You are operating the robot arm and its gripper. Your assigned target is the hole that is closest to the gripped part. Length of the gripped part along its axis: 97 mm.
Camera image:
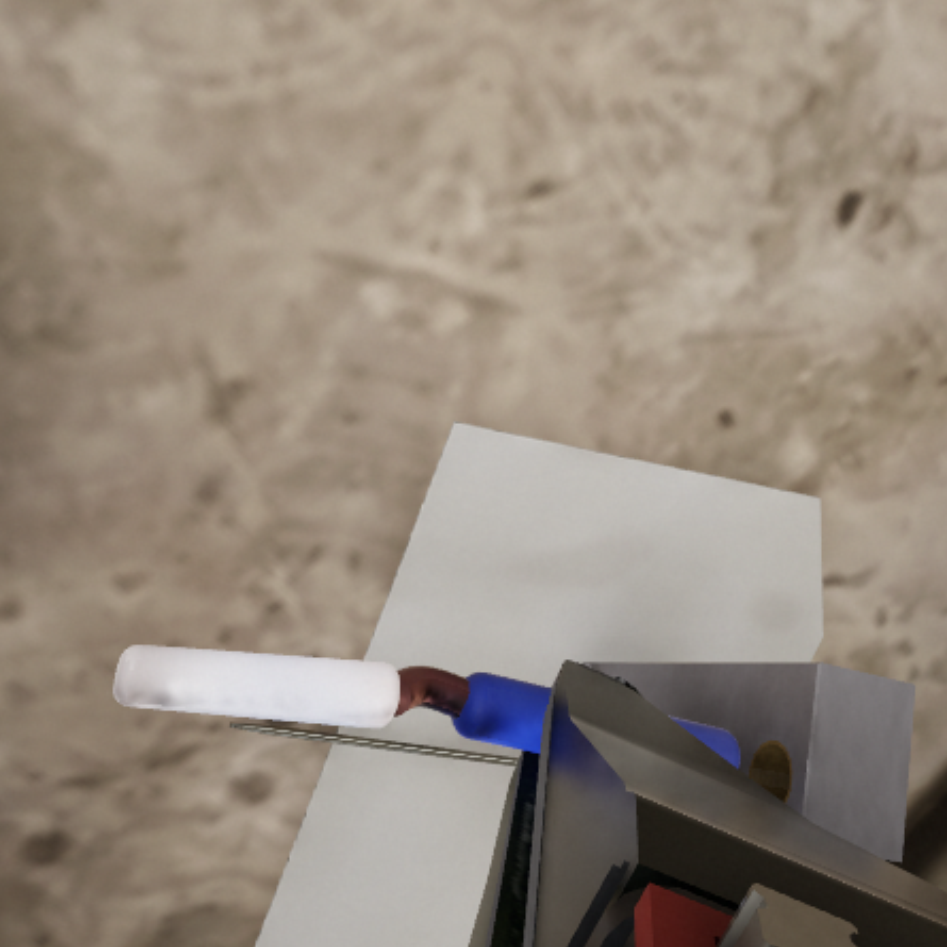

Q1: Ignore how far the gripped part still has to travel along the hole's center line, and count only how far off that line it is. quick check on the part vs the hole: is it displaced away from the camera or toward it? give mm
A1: away from the camera, 4.2 mm
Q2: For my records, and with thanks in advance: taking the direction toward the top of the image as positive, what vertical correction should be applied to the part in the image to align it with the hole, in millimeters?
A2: -1.8 mm
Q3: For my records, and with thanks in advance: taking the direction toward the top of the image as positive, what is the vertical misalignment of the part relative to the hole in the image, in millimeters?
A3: +1.8 mm
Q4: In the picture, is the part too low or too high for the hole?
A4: It's too high in the picture.
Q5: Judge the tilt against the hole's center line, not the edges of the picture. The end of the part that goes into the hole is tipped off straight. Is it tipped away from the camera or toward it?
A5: away
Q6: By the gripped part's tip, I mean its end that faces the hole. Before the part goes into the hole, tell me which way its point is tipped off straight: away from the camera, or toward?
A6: Away
